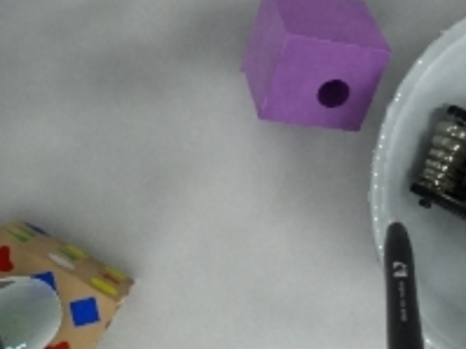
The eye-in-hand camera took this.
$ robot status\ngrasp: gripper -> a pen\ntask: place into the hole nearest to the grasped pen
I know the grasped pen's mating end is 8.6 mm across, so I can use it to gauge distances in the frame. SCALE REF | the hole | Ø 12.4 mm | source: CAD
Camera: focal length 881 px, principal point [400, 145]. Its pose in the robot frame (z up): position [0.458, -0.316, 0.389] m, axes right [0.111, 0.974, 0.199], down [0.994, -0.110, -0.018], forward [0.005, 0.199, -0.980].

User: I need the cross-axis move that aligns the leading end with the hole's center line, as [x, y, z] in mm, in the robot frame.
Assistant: [-2.1, -3.0, 2.0]

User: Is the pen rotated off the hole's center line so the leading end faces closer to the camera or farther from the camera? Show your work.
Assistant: If it were straight, the pen would be seen about 47° from end-on
It's seen about 26° from end-on
Its back end leans 47 - 26 = 21° closer to the camera, so its leading end points farther from the camera
Final answer: farther

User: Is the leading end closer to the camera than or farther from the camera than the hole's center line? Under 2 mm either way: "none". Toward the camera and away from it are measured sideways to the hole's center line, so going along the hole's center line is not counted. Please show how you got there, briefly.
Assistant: Leading end at [395, 221], hole at [333, 93]
Gap along the axis ≈ 68.0 mm
Pushed straight in, it lands at [341, 98]
Its miss has a component of 7.8 px farther from the camera
Scale that way ≈ 2.14 px/mm
Offset = 7.8 / 2.14 = 3.6 mm
Final answer: farther

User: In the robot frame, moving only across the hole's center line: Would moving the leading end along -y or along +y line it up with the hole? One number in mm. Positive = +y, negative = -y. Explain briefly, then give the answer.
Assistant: Move right ≈ -1.9 mm, along [-0.30, 0.94, 0.15]
Move farther from the camera ≈ -3.7 mm, along [0.72, 0.32, -0.62]
y: -1.9 × 0.94 + -3.7 × 0.32 = -3.0 mm
Final answer: -3.0

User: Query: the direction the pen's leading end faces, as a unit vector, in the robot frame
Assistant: [-0.36, 0.19, -0.91]

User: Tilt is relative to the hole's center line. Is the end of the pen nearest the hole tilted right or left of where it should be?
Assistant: right

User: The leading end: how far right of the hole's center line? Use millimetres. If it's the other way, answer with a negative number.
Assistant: 1.9

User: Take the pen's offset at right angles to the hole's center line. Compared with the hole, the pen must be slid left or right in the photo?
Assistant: Left

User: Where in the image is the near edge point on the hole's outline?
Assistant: [328, 81]

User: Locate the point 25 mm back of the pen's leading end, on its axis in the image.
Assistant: [398, 259]

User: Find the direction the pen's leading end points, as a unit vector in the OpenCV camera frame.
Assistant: [-0.04, -0.36, 0.93]
